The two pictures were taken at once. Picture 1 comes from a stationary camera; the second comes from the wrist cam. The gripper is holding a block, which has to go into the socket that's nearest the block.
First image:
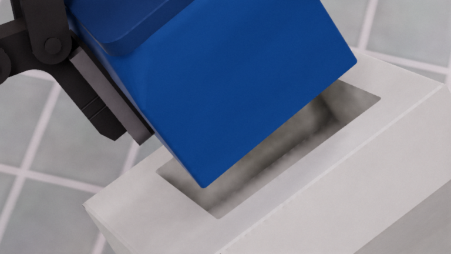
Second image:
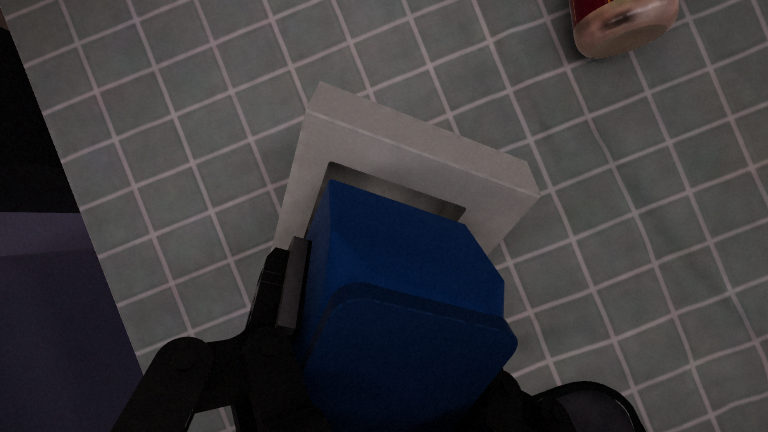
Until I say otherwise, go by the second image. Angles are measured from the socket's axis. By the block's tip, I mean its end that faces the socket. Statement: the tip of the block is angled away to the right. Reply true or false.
false
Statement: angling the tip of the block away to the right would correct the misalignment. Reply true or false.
true
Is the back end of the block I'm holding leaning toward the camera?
Yes.
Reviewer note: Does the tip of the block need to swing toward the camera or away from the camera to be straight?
The tip needs to swing 14° toward the camera.
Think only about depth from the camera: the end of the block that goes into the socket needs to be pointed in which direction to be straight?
Toward the camera
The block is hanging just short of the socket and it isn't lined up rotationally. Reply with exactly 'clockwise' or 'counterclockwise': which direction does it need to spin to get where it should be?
counterclockwise
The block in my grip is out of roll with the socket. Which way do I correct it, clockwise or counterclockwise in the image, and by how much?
Counterclockwise, by 4°.
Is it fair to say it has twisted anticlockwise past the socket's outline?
No
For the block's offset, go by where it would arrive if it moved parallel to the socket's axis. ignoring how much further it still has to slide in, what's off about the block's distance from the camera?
it's too close
